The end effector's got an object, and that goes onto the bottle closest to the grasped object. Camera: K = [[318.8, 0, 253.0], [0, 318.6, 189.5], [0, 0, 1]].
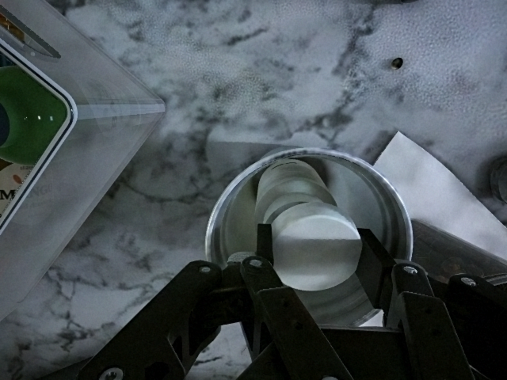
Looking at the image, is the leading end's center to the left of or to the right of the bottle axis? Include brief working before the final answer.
Leading end at (311, 240), bottle at (299, 237)
Gap along the axis ≈ 6.0 mm
Pushed straight on, it lands at (309, 235)
Its miss has a component of 10.0 px to the right
Scale that way ≈ 1.86 px/mm
Offset = 10.0 / 1.86 = 5.4 mm
Final answer: right
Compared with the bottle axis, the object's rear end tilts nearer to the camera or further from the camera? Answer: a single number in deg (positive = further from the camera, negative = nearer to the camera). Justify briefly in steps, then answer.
Leading end at (311, 240)
10 mm back along its center line: (314, 252)
If it were straight, that would be at (313, 249)
The difference has a component of 3.8 px further from the camera
At about 1.85 px/mm, that's 3.8 / 1.85 = 2.1 mm
Its rear end leans asin(2.1 / 10) = 12° that way, so its leading end points nearer to the camera
Final answer: 12
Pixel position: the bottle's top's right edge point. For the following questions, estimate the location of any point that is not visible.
(337, 228)
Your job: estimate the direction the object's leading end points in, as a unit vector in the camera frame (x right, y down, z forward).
[0.01, -0.46, 0.89]
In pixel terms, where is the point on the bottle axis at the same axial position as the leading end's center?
(300, 241)
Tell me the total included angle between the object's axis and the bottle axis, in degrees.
12
